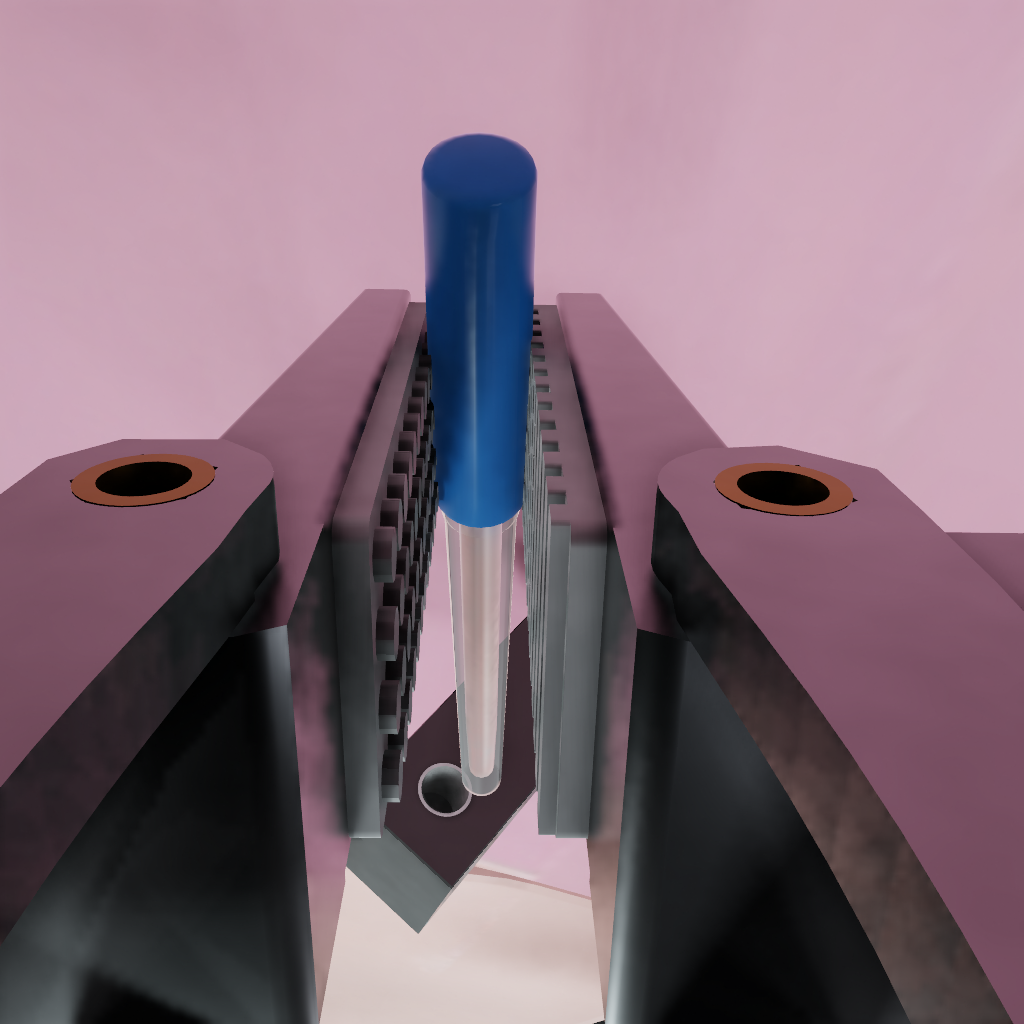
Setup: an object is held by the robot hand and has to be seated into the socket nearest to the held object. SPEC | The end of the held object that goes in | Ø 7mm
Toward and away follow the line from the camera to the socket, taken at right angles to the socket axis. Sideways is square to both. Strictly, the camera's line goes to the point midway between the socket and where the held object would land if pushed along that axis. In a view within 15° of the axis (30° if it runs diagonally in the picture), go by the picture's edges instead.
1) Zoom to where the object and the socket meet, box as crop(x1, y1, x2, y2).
crop(370, 690, 670, 990)
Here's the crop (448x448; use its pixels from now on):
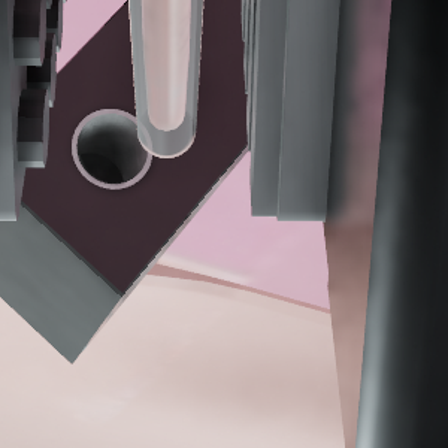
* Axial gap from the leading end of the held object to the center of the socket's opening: 32.1 mm
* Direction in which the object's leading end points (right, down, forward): [-0.02, 0.58, 0.81]
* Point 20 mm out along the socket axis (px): (143, 92)
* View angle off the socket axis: 23°
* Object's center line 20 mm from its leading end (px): (166, 62)
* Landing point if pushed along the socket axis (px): (112, 219)
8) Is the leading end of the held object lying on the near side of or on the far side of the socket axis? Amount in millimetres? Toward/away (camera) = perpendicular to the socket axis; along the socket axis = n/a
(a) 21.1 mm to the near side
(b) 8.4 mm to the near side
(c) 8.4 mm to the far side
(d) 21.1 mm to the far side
b
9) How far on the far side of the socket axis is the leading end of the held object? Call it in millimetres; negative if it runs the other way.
-8.4
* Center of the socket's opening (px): (112, 148)
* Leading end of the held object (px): (166, 132)
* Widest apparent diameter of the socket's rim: 73 px
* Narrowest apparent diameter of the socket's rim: 68 px
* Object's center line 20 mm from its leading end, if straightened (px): (209, 64)
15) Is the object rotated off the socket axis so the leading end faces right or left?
Right
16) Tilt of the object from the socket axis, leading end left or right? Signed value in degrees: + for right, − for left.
11
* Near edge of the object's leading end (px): (152, 158)
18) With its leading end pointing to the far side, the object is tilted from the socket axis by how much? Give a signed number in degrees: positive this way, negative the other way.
6
